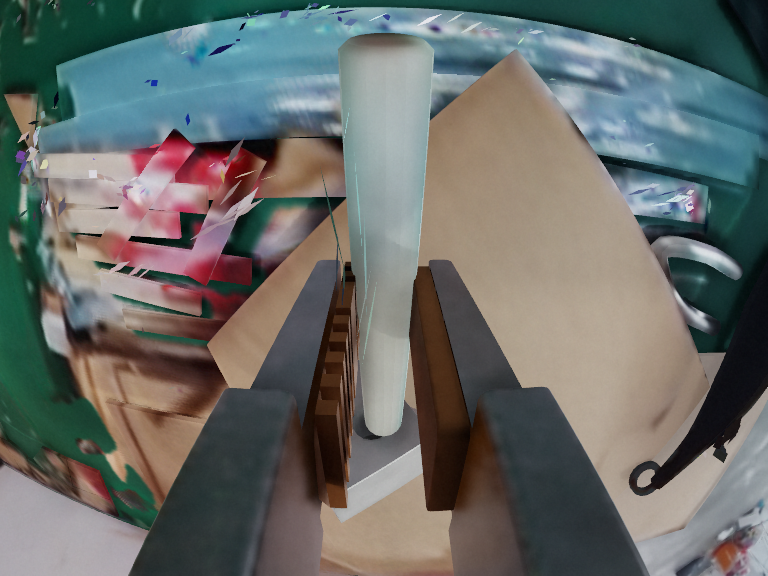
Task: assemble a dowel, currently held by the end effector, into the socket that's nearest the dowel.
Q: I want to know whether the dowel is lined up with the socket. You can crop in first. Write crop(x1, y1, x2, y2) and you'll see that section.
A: crop(310, 370, 450, 510)
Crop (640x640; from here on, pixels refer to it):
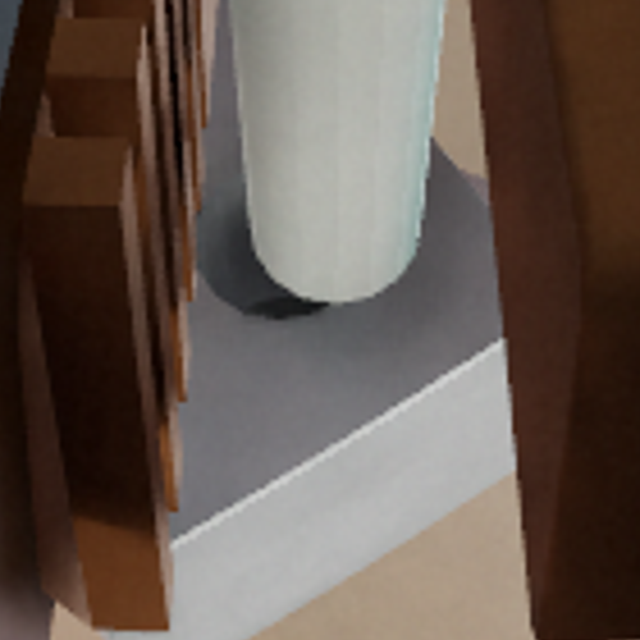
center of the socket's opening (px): (280, 240)
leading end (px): (335, 231)
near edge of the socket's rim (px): (282, 320)
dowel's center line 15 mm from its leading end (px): (336, 128)
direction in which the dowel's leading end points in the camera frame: [0.00, 0.67, 0.74]
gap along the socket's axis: 0.22 cm
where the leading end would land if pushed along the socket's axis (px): (335, 246)

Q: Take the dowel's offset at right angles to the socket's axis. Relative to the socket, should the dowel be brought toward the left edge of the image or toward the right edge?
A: It should be brought toward the left edge.

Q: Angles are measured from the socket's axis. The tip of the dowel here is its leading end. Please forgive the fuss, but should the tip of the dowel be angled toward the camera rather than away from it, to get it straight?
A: Yes

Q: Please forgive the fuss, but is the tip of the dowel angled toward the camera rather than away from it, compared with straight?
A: No
